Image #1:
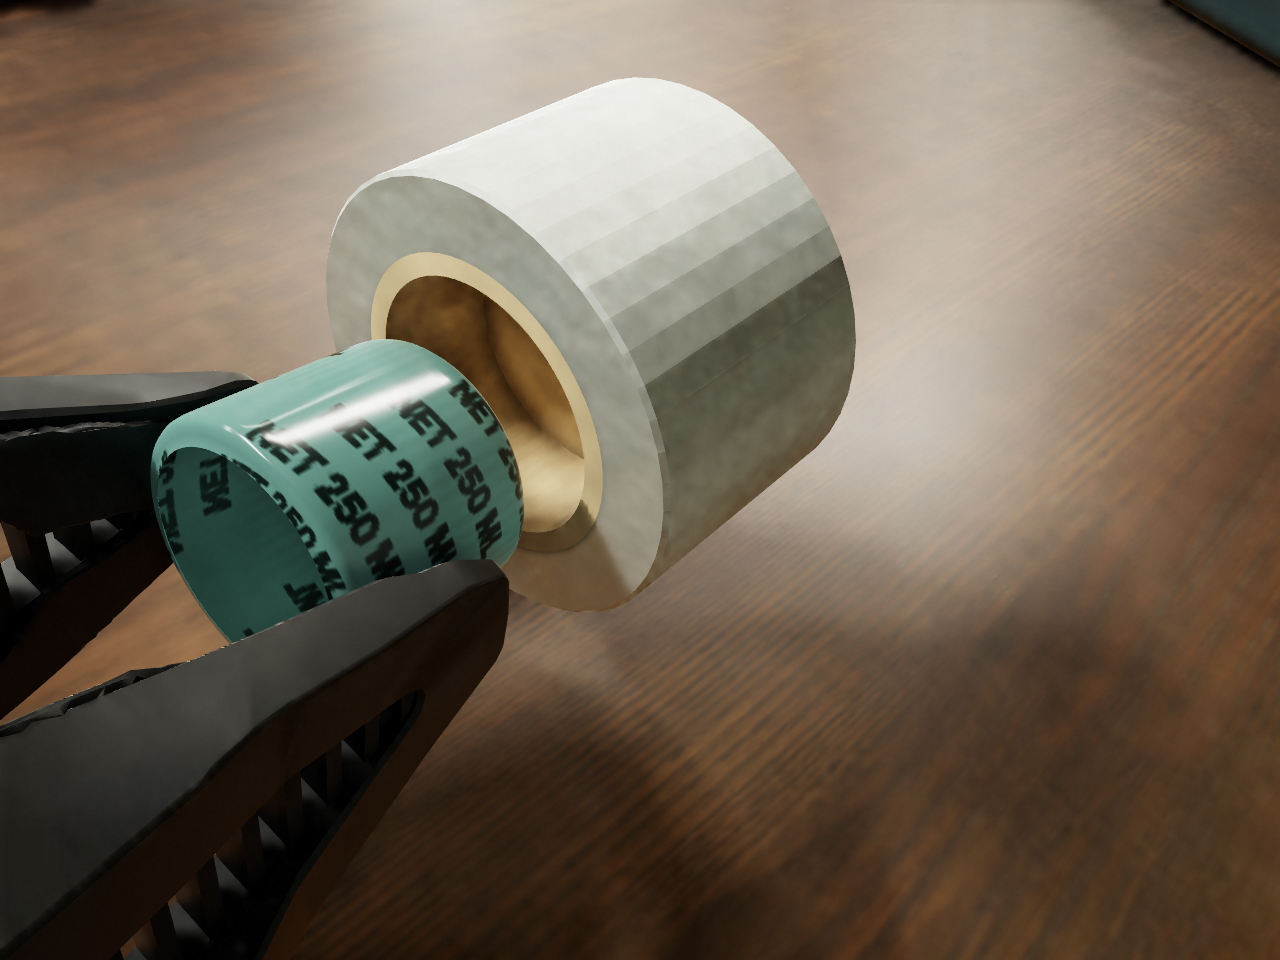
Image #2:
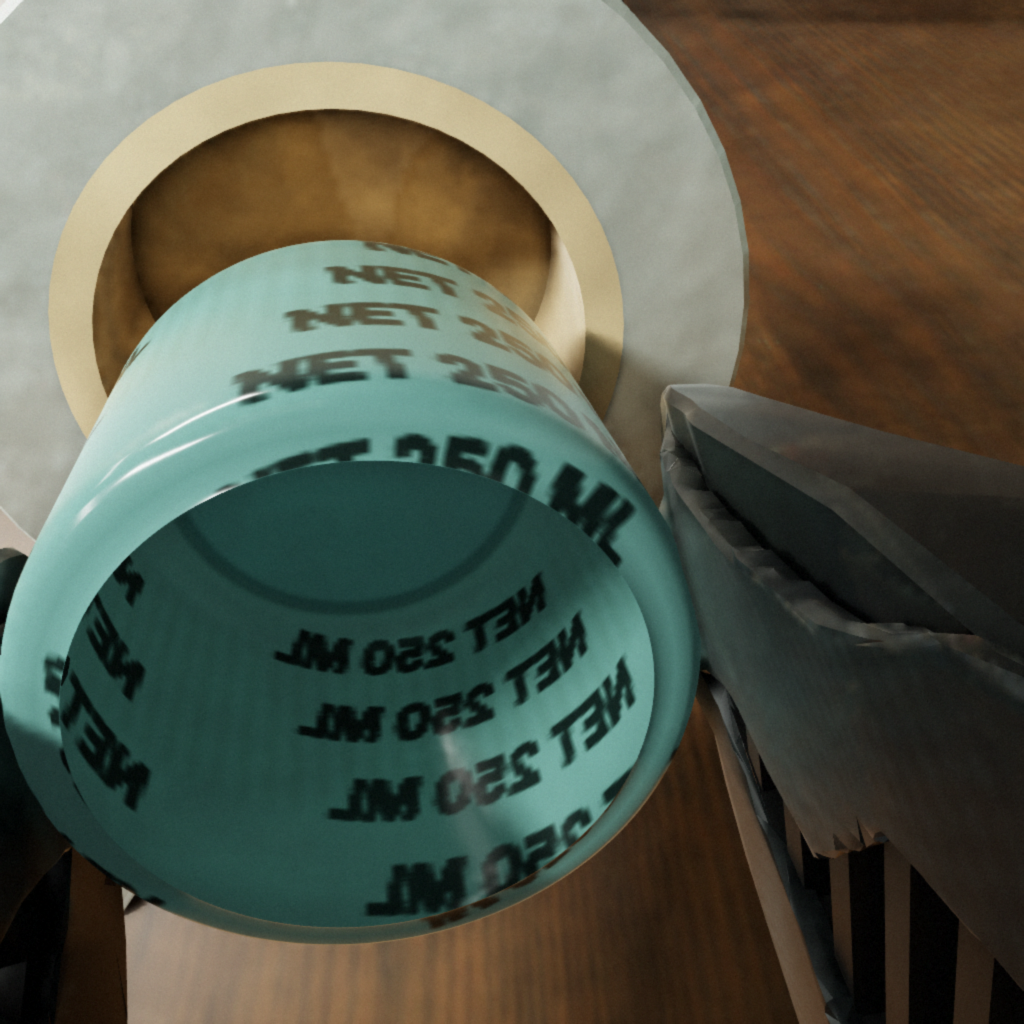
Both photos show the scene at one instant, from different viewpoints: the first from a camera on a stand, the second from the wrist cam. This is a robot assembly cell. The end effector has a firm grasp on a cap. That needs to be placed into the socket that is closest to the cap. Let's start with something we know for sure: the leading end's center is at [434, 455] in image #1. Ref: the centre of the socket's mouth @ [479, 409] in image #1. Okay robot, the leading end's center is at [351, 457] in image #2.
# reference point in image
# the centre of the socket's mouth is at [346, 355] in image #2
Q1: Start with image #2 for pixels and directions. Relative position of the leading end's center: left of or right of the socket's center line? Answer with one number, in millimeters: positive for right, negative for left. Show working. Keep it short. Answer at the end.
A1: Leading end at [351, 457], socket at [346, 355]
Gap along the axis ≈ 6.5 mm
Pushed straight in, it lands at [350, 408]
Its miss has a component of 4.0 px right
Scale that way ≈ 13.91 px/mm
Offset = 4.0 / 13.91 = 0.3 mm
Final answer: 0.3
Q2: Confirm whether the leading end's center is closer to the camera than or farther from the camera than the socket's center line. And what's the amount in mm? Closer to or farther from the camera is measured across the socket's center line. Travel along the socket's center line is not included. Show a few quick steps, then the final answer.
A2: Image #2: leading end at [351, 457], socket at [346, 355]
Image #1: leading end at [434, 455], socket at [479, 409]
Let g be the gap along the axis, d the offset away from image #2's camera, and s the offset to the right in image #2
s ≈ 0.3 mm
In image #2 it looks 6.9 mm out along the axis: 0.47 g + 0.88 d = 6.9
In image #1 it looks 7.6 mm out along the axis: 0.85 g + 0.49 d - 0.2 s = 7.6
Solving: g = 6.5 mm, d = 4.4 mm
Final answer: 4.4 mm farther
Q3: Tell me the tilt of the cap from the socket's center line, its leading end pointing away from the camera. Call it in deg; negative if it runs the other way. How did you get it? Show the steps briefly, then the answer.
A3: Leading end at [351, 457]
20 mm back along its center line: [362, 621]
If it were straight, that would be at [352, 658]
The difference has a component of 33.9 px closer to the camera
At about 13.65 px/mm, that's 33.9 / 13.65 = 2.5 mm
Its back end leans asin(2.5 / 20) = 7° that way, so its leading end points farther from the camera
Final answer: 7
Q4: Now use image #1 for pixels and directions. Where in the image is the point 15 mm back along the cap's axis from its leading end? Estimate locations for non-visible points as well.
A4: [340, 510]
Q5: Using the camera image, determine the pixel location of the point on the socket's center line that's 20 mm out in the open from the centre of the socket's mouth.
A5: [348, 488]
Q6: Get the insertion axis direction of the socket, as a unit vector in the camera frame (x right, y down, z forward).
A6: [0.65, -0.48, 0.59]
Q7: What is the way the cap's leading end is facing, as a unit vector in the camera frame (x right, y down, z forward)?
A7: [0.58, -0.43, 0.69]
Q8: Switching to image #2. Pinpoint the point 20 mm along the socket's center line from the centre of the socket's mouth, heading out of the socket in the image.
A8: [346, 522]
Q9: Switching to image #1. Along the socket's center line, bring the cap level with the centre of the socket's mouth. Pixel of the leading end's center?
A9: [473, 431]
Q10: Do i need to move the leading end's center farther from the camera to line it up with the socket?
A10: No
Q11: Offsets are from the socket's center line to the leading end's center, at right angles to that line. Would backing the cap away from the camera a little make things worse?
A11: Yes
